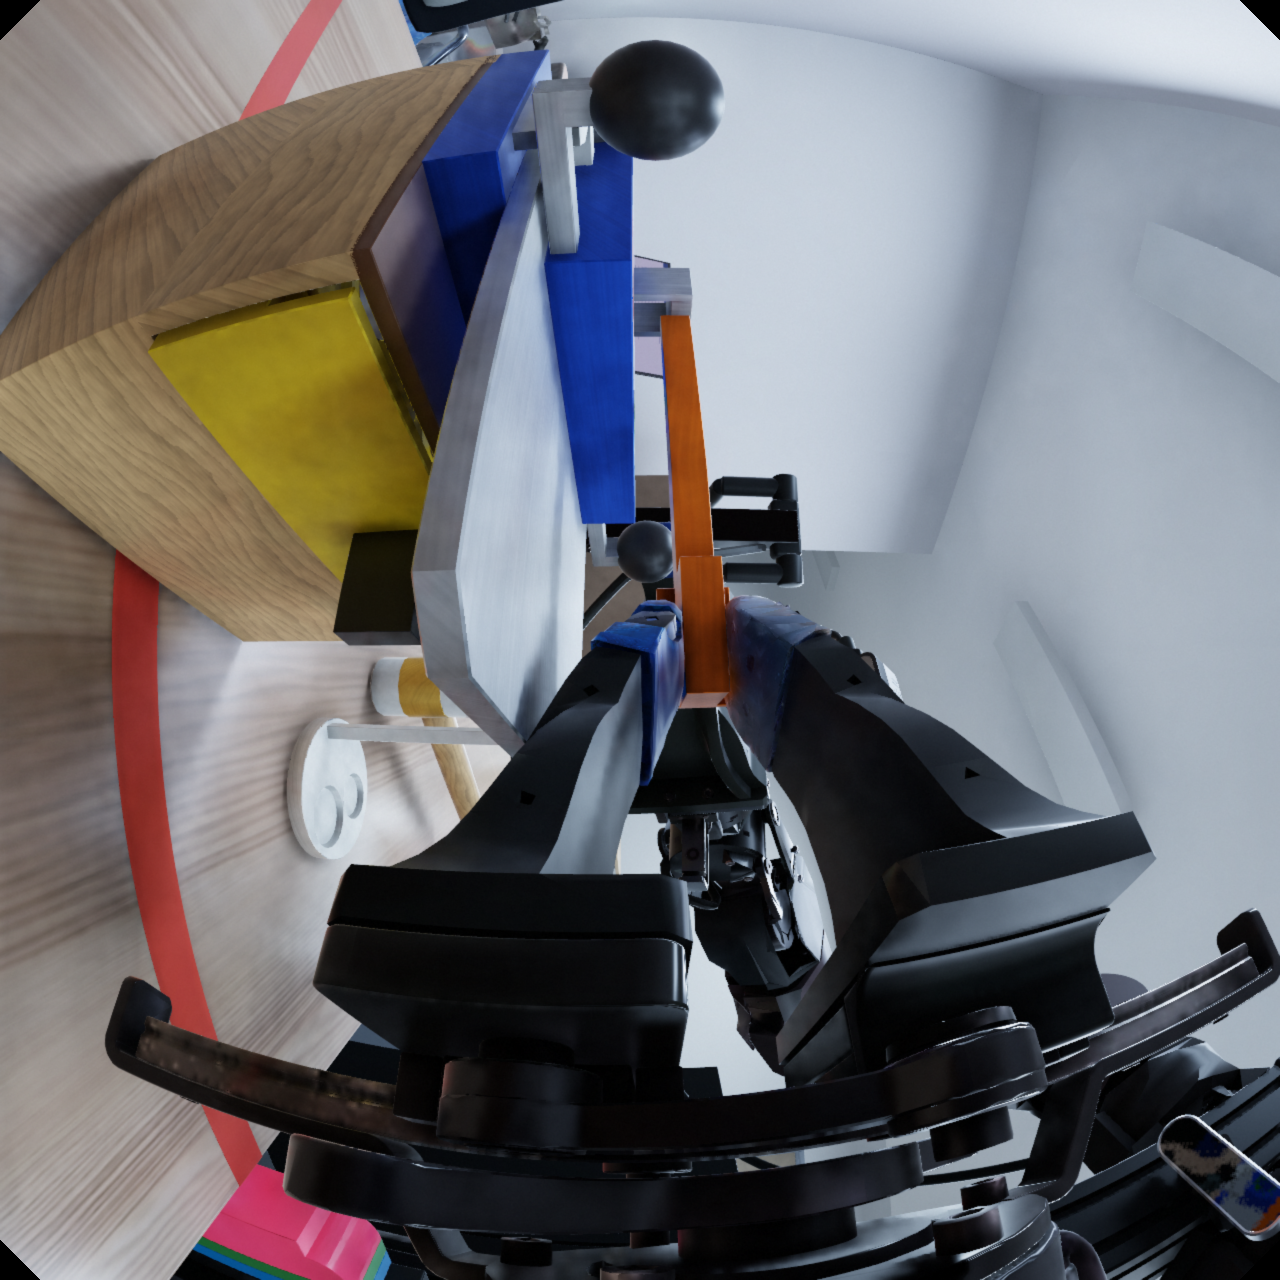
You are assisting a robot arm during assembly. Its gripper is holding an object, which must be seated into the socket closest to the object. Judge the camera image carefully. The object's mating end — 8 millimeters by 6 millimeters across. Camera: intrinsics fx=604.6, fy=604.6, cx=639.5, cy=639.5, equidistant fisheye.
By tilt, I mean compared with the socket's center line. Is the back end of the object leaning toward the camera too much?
No

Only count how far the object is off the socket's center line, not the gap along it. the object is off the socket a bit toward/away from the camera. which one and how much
toward, 1 mm

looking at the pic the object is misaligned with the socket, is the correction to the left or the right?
to the left

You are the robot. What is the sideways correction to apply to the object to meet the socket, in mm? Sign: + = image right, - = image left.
-7 mm
